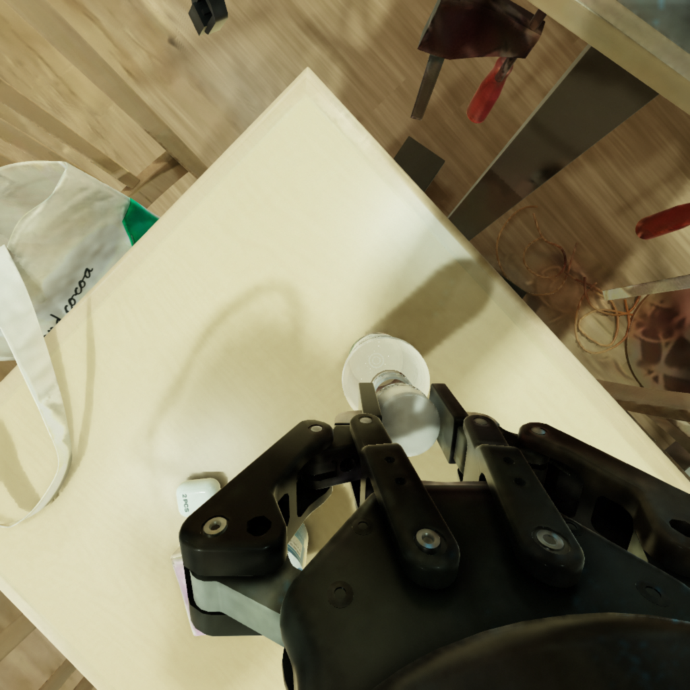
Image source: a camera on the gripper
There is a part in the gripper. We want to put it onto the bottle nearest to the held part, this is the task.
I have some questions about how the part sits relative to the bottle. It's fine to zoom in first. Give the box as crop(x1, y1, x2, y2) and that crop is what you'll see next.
crop(310, 330, 440, 460)
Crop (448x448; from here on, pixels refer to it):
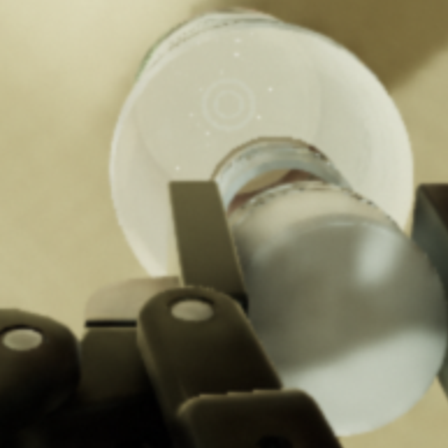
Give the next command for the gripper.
Tilt the part's back end 3° to the left and 3° toward the bottom of the picture, pivoting on its leading end. Shift the part 1.1 mm to the left and 3.9 mm toward the top of the picture. Then push it straight on.
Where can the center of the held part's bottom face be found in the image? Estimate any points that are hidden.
(307, 288)
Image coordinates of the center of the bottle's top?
(286, 232)
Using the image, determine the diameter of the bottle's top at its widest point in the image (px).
148 px
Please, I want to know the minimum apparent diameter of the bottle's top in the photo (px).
145 px
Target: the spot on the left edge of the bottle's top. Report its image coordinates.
(212, 231)
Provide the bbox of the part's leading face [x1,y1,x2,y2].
[201, 181, 413, 394]
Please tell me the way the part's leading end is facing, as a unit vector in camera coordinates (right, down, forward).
[-0.02, -0.01, 1.00]
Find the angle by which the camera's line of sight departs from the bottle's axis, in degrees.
14°
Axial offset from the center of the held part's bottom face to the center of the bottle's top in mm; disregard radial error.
Hard to tell when looking along the axis: probably 12 to 33 mm. A side view would help.
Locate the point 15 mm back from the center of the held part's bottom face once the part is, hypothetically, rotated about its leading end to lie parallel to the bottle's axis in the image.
(320, 317)
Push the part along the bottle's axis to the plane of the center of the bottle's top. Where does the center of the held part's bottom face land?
(293, 254)
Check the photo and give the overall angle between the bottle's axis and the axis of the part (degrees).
5°
